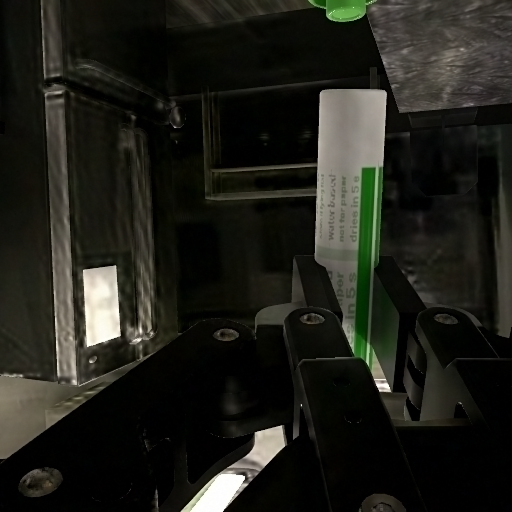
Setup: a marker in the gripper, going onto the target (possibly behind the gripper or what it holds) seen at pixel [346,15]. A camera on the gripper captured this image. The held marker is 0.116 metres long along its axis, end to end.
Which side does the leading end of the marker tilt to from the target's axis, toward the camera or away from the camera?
toward
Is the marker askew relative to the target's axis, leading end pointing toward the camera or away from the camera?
toward
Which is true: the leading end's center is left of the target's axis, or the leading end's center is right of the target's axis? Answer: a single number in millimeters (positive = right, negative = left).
1.2
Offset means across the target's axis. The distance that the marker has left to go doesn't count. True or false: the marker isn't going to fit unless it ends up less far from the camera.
True
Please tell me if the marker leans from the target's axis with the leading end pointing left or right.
right
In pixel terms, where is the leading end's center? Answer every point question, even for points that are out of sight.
(353, 90)
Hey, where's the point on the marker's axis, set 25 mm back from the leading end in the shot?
(349, 187)
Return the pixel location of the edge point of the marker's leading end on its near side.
(352, 88)
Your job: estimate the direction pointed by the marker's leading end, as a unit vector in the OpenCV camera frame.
[0.01, -0.98, -0.22]
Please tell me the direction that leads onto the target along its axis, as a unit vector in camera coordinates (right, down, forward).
[-0.03, -1.00, -0.03]
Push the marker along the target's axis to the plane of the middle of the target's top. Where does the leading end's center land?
(351, 23)
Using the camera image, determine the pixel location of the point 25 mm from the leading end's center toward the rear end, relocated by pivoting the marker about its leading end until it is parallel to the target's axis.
(355, 188)
